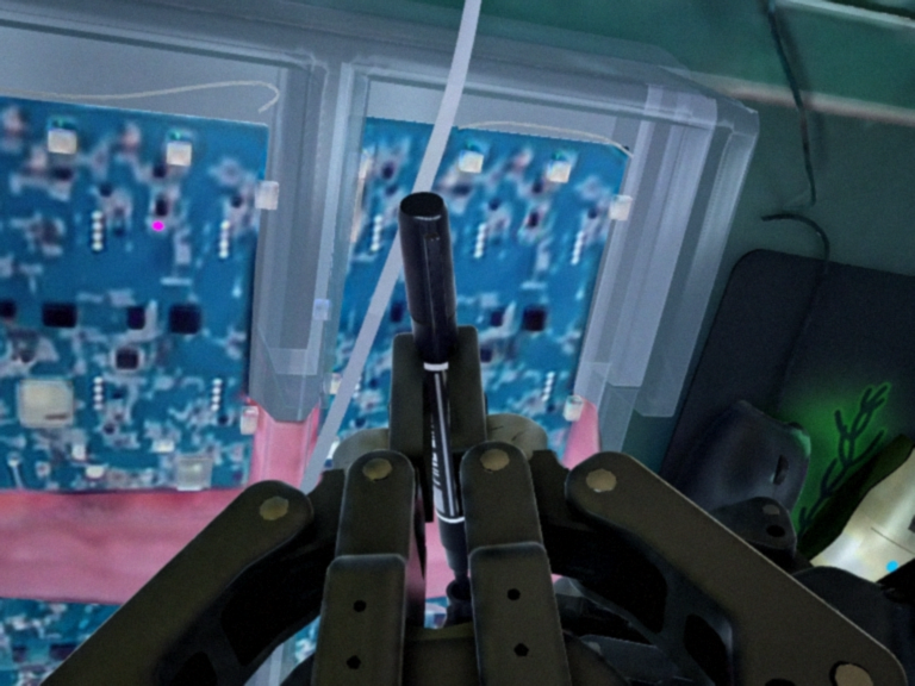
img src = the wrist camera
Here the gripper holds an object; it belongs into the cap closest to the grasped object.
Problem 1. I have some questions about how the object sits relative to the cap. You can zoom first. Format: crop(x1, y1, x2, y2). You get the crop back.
crop(410, 510, 540, 640)
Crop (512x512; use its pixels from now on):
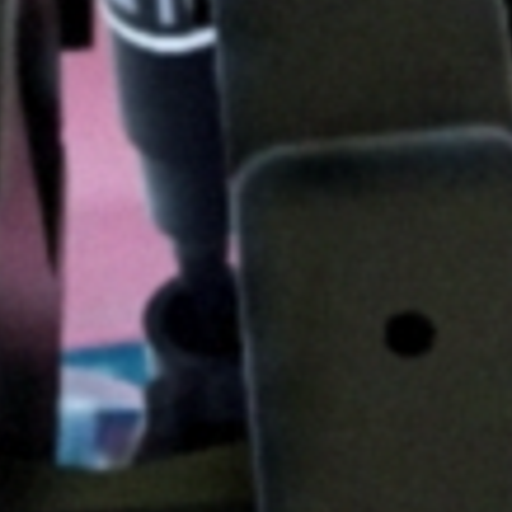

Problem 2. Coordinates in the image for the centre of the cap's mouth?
(215, 317)

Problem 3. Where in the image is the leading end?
(208, 311)

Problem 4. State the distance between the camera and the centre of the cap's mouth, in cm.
26.4 cm

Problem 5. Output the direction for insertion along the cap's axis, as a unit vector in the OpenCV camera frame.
[0.08, 0.88, 0.48]

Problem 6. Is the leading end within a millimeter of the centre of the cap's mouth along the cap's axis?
Yes

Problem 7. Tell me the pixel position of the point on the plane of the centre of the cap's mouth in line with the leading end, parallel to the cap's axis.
(209, 317)

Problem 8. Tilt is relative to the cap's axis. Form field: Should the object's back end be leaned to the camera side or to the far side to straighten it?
The back end should be leaned 14.3° to the far side.

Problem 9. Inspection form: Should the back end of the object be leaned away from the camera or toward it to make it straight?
The back end should be leaned 14.3° away from the camera.
